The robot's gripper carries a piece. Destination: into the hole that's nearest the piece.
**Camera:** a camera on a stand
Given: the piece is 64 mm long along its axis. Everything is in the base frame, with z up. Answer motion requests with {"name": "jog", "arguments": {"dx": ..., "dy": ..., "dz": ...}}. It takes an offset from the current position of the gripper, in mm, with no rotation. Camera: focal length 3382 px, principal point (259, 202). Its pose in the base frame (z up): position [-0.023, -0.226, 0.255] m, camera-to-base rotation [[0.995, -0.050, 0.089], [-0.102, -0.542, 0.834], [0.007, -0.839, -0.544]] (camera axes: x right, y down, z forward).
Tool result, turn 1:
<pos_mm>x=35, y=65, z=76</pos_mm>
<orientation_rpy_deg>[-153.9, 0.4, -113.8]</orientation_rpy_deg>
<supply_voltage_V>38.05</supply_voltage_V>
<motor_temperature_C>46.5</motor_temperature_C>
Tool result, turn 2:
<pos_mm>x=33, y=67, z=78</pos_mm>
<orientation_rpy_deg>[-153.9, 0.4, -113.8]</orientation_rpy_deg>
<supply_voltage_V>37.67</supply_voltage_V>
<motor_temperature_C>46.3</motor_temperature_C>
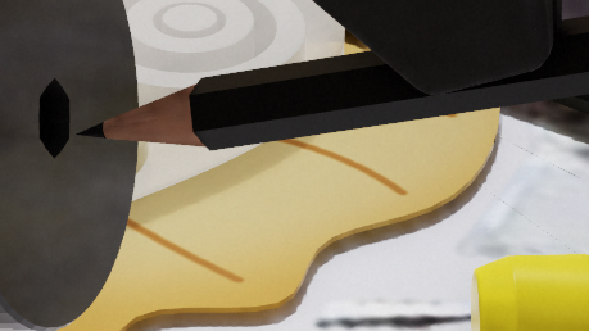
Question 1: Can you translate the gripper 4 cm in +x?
{"name": "jog", "arguments": {"dx": 40, "dy": 0, "dz": 0}}
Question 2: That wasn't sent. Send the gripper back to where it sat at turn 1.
{"name": "jog", "arguments": {"dx": 2, "dy": -2, "dz": -2}}
